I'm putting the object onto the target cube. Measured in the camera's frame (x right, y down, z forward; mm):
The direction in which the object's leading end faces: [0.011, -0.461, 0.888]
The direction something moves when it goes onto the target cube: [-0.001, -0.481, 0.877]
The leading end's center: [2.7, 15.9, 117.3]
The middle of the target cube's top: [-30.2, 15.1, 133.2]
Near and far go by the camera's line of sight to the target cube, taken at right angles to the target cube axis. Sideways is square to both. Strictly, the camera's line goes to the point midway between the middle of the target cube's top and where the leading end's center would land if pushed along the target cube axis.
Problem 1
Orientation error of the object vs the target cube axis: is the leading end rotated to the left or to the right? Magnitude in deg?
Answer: right, 1 deg
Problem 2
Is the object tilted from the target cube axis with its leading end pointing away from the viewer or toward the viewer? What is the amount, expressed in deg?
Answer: away, 1 deg
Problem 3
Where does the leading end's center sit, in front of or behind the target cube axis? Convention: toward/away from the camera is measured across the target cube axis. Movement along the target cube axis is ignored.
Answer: in front
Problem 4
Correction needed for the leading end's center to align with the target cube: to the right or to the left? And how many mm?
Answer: left, 31.1 mm
